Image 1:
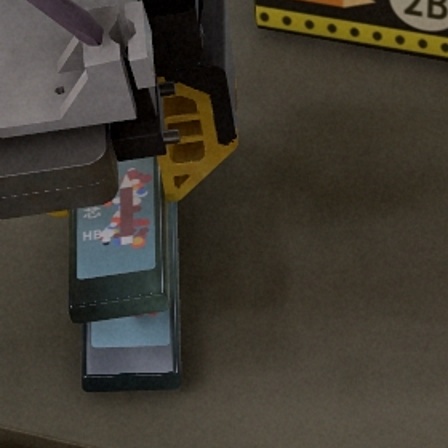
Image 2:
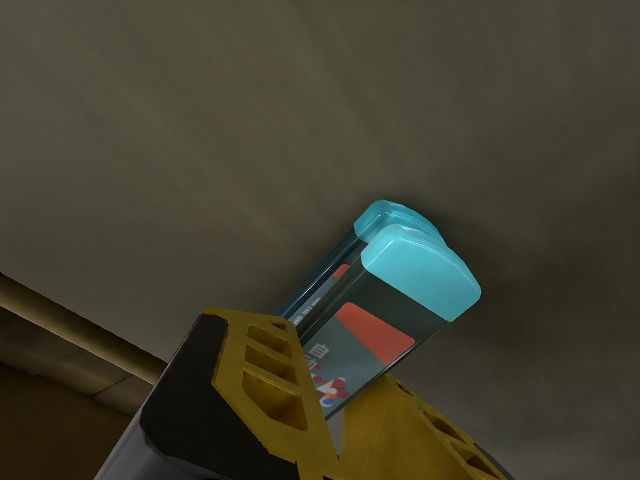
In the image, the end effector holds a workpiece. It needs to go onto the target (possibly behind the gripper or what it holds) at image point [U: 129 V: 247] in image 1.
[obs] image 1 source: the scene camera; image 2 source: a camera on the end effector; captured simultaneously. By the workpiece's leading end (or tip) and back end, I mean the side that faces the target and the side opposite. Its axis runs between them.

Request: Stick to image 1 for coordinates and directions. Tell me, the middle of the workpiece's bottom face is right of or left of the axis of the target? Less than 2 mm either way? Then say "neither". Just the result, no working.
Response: Left
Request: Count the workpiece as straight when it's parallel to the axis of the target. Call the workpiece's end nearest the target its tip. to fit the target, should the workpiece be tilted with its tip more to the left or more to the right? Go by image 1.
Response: left
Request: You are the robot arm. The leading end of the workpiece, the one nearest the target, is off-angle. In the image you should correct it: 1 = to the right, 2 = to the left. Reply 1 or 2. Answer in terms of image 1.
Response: 2
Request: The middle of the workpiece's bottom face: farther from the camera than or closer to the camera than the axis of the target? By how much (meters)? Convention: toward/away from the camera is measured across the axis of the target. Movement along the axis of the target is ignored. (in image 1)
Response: Farther, 0.0031 m
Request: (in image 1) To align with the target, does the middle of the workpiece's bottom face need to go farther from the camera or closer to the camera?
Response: Closer
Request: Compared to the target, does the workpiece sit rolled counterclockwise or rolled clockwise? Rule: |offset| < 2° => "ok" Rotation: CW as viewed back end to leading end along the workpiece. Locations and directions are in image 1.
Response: ok
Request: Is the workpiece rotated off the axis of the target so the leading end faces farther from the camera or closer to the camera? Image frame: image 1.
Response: Closer
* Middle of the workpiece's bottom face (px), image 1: (120, 204)
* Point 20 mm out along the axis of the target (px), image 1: (127, 201)
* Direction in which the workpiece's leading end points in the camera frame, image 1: [0.10, 0.76, 0.64]
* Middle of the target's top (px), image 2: (317, 328)
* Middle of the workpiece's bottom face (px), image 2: (318, 361)
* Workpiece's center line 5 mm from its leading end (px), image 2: (317, 373)
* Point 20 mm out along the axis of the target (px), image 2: (319, 377)
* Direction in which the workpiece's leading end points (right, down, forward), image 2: [0.04, -0.48, 0.88]
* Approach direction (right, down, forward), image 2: [-0.03, -0.60, 0.80]
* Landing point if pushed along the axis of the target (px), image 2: (317, 321)
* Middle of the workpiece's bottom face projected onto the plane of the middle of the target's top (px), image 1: (122, 241)
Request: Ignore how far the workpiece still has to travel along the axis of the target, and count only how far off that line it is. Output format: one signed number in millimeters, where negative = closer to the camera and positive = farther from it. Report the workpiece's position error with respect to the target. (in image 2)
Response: -3.9
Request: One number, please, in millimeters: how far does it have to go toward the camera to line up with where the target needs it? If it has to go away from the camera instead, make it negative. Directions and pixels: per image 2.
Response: -3.9 mm
